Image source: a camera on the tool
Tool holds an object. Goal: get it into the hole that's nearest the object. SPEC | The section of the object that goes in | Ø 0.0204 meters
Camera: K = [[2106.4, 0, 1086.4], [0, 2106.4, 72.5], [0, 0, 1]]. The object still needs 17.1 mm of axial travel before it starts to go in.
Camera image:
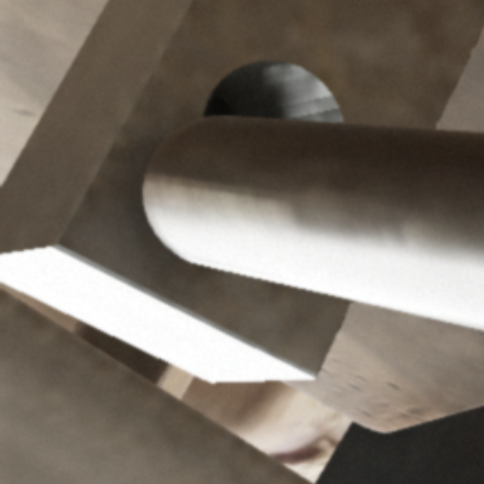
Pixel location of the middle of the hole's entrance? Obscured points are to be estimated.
[275, 132]
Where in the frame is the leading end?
[221, 190]
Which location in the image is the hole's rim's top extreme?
[260, 59]
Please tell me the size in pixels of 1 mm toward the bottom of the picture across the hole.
7.0
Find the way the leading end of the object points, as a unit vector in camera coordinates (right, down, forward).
[-0.65, -0.01, 0.76]
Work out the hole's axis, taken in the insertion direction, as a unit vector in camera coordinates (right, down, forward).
[-0.72, 0.12, 0.68]
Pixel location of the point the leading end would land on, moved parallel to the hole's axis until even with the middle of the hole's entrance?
[166, 200]
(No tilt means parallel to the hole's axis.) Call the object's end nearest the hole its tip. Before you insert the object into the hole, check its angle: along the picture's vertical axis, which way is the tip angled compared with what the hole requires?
Up
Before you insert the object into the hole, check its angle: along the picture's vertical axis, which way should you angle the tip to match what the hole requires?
Down
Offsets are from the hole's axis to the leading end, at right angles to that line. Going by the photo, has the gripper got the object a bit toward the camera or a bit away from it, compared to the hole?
A bit toward the camera, 17.3 mm.
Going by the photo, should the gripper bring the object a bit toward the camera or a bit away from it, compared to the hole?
A bit away from the camera, 17.3 mm.
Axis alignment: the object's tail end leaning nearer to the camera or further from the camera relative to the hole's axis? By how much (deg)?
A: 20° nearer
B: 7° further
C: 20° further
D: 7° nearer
D
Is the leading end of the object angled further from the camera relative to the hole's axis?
Yes
